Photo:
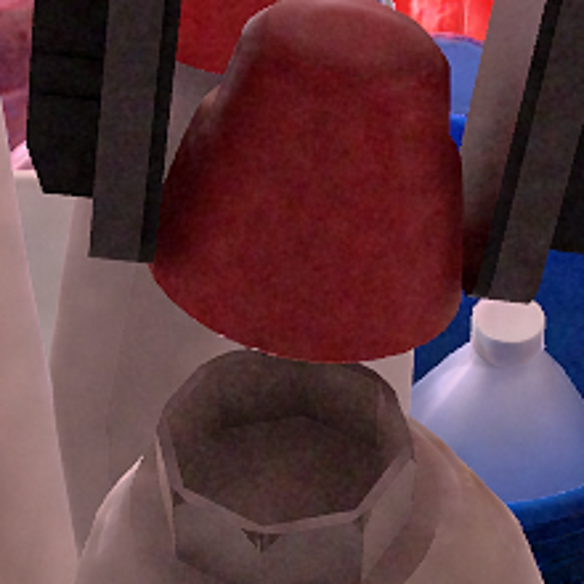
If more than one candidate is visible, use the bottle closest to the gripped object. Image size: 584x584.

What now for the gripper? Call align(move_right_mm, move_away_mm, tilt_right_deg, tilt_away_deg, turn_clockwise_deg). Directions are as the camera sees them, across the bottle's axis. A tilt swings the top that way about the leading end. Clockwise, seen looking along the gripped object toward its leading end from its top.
align(-2.2, -14.9, -10, -8, 0)
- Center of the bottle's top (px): (284, 433)
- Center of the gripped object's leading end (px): (303, 268)
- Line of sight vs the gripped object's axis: 56°
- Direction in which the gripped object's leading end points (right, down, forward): [-0.18, 0.73, 0.66]
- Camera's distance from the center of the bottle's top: 18.8 cm
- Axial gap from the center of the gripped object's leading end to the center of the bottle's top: 10.2 mm
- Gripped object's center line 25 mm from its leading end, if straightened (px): (302, 79)
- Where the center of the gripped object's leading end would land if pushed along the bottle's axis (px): (303, 335)
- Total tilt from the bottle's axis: 13°
